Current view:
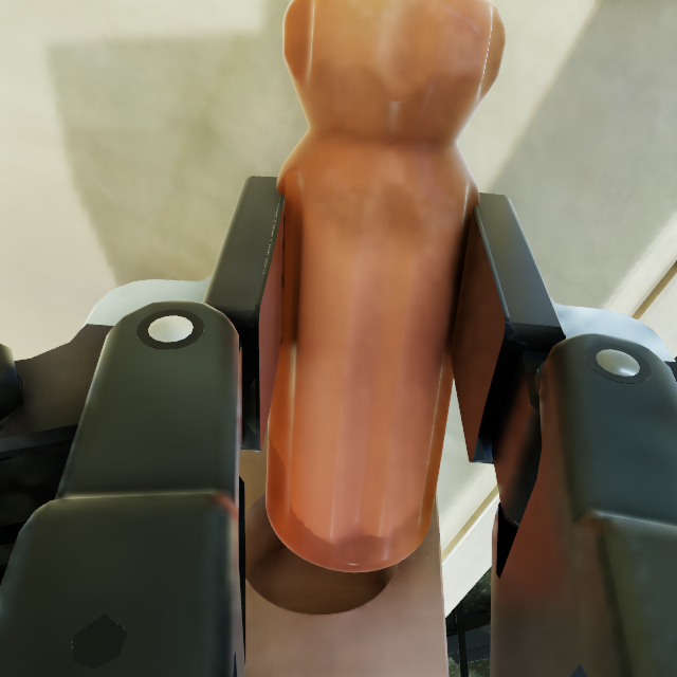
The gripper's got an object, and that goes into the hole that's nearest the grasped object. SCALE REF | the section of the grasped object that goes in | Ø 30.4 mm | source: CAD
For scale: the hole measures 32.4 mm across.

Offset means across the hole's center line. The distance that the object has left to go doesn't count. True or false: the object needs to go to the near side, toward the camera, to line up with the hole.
False
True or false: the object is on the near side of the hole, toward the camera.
True
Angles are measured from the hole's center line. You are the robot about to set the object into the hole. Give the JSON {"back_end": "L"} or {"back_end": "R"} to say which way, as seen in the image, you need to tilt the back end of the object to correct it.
{"back_end": "L"}
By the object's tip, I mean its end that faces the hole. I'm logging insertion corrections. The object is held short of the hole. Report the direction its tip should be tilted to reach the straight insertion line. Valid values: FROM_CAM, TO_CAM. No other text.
FROM_CAM
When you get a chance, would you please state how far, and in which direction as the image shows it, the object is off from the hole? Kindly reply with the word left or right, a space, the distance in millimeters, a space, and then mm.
right 5.3 mm
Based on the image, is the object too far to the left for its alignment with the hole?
No
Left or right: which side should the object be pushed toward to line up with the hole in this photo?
left
